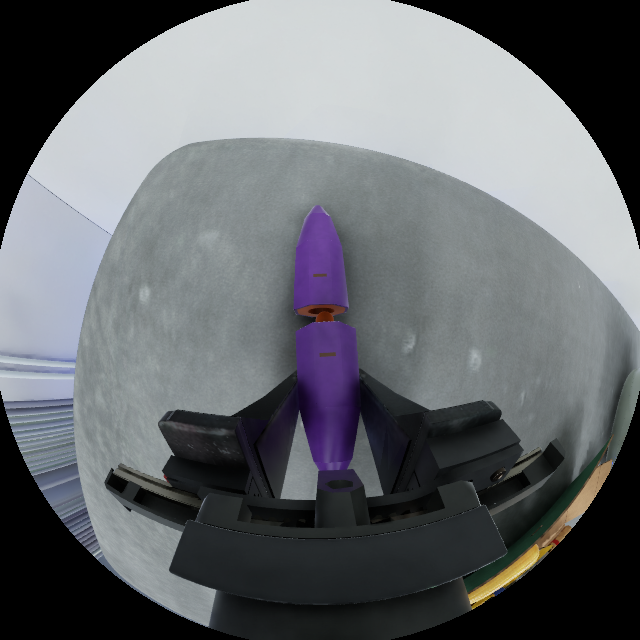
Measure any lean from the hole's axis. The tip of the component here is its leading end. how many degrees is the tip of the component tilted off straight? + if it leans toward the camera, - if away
-16.9°

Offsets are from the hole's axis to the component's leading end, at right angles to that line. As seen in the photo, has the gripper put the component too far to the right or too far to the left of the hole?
It has put it too far to the right.

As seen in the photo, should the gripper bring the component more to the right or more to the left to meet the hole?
It should bring it more to the left.
